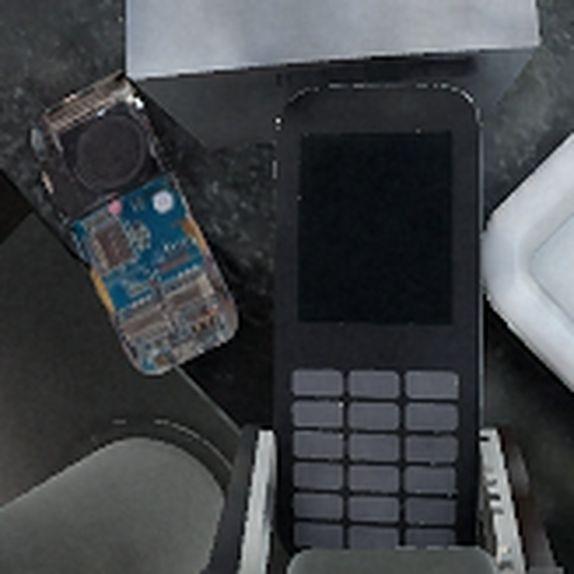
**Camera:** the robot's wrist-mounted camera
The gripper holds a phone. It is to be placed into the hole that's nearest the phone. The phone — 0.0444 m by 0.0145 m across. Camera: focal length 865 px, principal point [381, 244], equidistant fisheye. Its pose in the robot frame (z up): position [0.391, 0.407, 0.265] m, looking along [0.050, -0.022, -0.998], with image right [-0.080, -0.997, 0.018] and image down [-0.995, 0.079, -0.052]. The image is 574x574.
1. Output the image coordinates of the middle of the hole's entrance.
[380, 72]

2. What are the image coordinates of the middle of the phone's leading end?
[380, 90]

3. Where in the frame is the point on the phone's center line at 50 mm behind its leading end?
[379, 321]

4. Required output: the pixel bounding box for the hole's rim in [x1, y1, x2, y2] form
[272, 55, 490, 90]

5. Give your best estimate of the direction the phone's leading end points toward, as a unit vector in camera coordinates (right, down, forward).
[0.01, -1.00, 0.05]

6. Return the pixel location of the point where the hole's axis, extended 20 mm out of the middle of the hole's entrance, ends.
[388, 160]

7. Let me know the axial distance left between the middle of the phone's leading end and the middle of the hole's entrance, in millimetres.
5.0 mm

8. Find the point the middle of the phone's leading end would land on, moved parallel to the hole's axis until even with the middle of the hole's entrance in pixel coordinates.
[378, 68]

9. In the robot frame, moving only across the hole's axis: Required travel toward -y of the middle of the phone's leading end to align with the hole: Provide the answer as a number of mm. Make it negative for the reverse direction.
0.6

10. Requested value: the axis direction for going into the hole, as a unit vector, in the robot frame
[1.00, 0.00, 0.00]

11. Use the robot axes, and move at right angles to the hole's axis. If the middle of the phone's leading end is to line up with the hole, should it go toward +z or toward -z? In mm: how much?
Unclear from this view: probably between 14.0 mm -z and 0.0 mm. A closer look or another angle would help.

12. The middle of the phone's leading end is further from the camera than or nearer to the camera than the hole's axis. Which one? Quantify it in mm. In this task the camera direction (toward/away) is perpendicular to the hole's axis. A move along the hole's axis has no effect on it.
Hard to tell from this view: somewhere between 15.0 mm nearer and 1.0 mm nearer. A closer look or another angle would help.

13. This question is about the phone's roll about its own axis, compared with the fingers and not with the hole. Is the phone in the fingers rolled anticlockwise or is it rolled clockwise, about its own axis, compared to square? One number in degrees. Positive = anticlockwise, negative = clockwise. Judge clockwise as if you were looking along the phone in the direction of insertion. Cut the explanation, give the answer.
8.7

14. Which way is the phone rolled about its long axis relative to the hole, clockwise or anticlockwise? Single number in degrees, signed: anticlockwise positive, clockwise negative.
8.2

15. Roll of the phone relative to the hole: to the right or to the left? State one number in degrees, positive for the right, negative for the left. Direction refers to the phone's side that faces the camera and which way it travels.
-8.2

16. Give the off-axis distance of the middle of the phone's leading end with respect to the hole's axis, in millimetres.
3.6 mm
